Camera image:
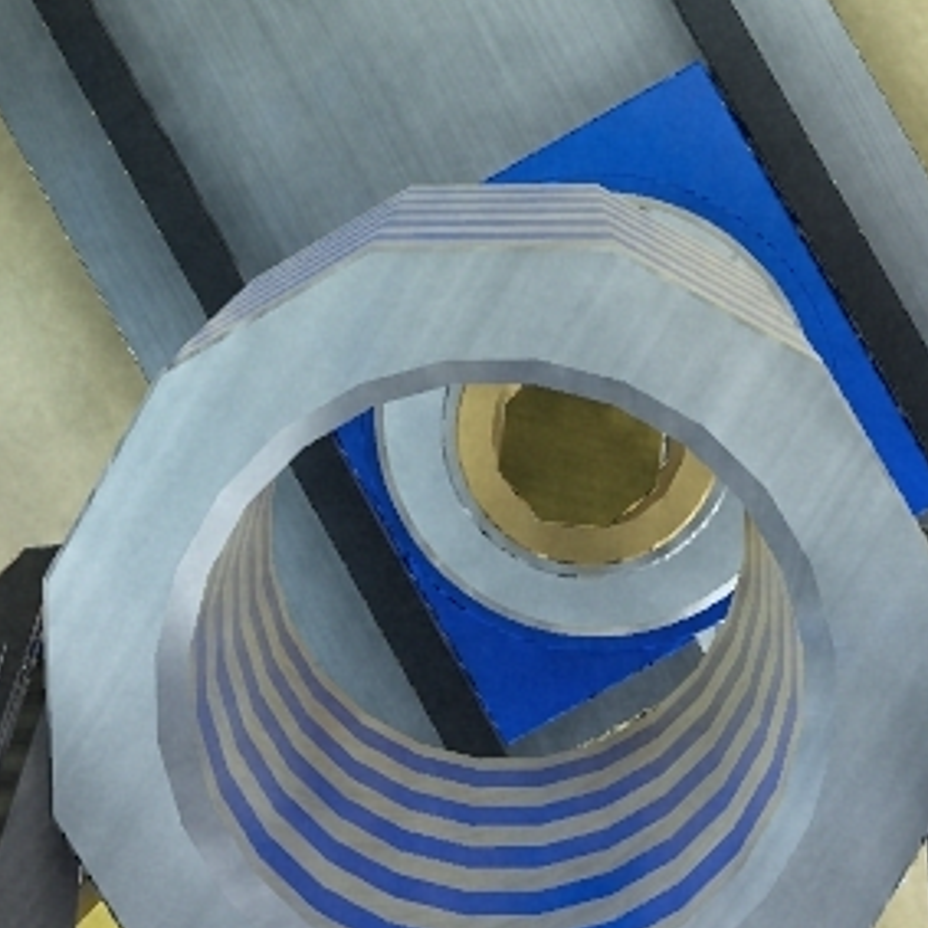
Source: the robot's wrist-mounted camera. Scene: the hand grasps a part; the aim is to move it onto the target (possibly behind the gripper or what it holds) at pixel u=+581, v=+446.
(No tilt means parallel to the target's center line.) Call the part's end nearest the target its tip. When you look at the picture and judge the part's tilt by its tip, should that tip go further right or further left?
The tip should go further right.

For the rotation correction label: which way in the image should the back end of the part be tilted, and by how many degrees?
Left, 2°

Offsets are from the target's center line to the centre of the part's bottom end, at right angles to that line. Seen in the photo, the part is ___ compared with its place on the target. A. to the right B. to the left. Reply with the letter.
B

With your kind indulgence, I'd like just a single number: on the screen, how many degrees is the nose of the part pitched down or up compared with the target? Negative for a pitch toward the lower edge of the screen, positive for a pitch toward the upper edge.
+7°

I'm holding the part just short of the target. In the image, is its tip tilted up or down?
Up

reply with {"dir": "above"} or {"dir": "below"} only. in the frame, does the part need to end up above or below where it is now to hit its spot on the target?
{"dir": "above"}

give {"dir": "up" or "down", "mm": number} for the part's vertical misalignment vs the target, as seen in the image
{"dir": "down", "mm": 5.0}

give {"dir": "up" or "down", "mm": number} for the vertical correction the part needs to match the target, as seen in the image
{"dir": "up", "mm": 5.0}
